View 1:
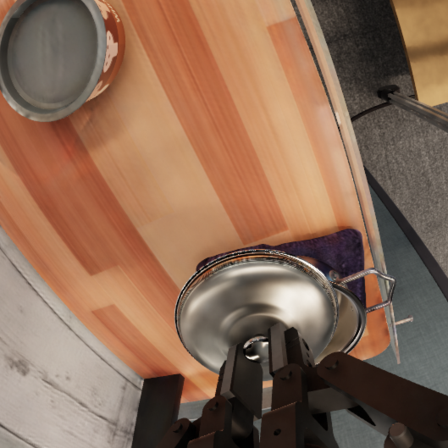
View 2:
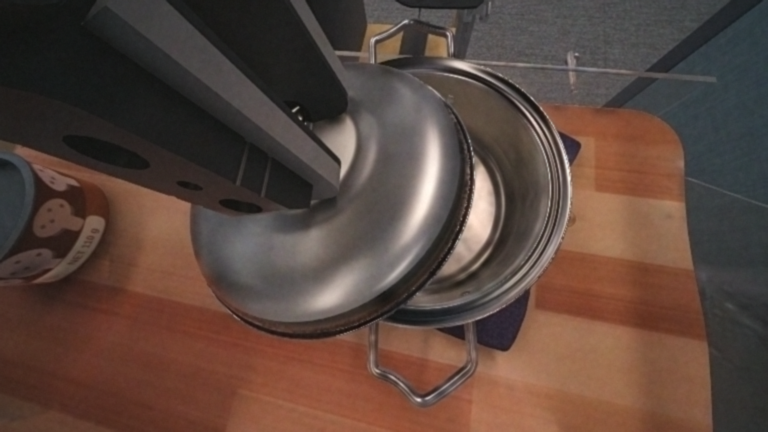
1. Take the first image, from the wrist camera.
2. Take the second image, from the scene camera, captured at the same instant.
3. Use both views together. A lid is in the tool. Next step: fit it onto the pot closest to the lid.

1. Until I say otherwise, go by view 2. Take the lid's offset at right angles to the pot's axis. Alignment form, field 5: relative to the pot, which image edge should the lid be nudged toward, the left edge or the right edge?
Right edge
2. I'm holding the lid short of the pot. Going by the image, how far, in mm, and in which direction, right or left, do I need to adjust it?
30 mm, right
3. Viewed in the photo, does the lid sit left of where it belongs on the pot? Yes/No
Yes
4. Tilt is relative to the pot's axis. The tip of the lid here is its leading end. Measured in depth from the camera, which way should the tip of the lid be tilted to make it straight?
Away from the camera
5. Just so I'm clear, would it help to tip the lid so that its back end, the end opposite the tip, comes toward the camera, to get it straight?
Yes
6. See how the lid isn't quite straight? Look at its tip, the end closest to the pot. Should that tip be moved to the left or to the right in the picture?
Left
